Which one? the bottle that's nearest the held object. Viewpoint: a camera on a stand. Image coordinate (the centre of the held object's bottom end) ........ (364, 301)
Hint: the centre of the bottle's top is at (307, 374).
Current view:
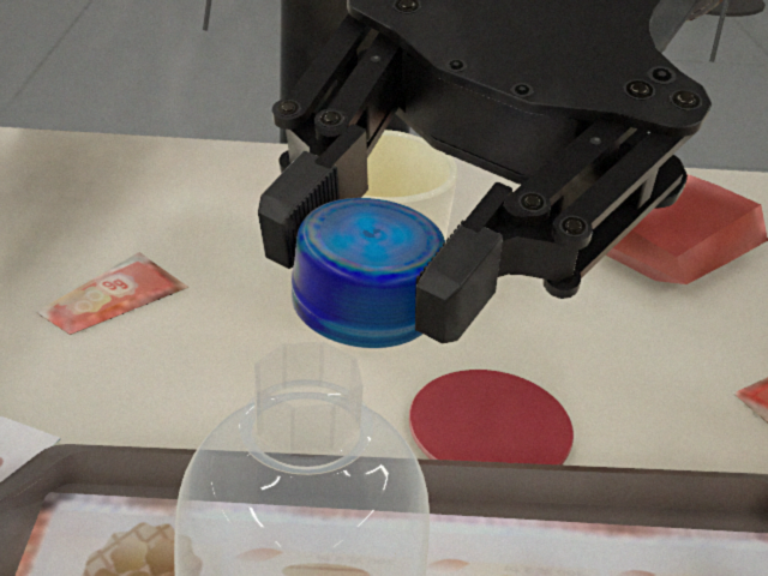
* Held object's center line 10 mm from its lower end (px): (369, 263)
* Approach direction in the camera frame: [-0.07, 0.83, 0.56]
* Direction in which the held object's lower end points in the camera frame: [-0.12, 0.79, 0.60]
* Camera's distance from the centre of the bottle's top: 21.9 cm
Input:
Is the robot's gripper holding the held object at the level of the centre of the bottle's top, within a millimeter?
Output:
No
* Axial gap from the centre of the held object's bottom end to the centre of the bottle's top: 25 mm
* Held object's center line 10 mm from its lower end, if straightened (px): (367, 261)
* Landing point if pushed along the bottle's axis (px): (358, 391)
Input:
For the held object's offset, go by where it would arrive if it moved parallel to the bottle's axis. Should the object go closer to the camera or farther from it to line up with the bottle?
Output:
Farther
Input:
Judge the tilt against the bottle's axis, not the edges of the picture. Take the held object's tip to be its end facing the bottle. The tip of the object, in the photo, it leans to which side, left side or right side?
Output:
left
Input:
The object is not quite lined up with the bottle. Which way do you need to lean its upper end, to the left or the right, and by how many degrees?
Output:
To the left, 3°
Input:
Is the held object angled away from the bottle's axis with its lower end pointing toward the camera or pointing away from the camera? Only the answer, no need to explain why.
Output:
Away
